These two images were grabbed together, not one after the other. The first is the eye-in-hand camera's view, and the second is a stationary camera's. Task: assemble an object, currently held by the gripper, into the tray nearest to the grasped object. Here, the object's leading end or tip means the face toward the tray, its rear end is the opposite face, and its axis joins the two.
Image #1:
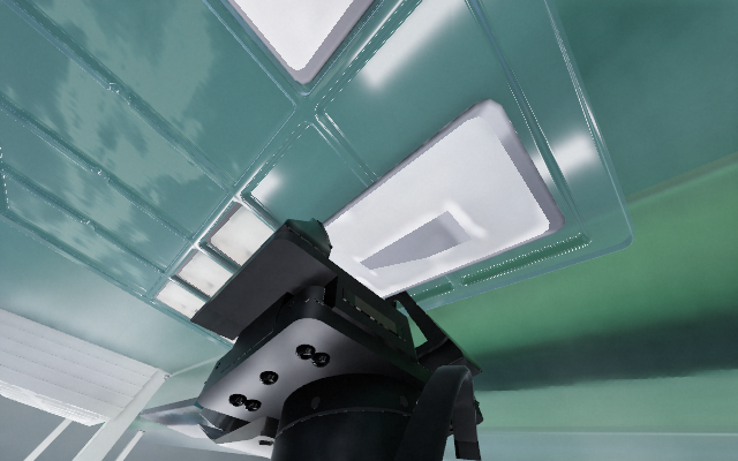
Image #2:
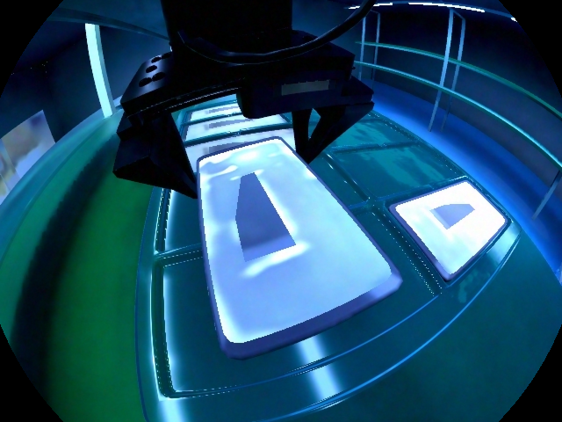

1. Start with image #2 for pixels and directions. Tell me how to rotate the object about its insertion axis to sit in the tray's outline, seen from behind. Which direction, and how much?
Clockwise, 2 degrees
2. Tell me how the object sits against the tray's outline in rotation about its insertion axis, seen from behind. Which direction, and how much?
Counterclockwise, 2 degrees
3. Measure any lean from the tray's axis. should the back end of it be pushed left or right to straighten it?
right
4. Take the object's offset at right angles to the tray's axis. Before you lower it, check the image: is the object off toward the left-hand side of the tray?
Yes
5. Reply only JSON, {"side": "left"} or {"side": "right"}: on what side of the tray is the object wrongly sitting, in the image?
{"side": "left"}
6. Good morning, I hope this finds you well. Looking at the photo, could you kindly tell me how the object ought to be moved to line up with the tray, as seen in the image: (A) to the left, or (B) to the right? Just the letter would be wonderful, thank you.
B
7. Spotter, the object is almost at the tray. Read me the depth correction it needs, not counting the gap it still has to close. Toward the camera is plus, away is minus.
+2 mm
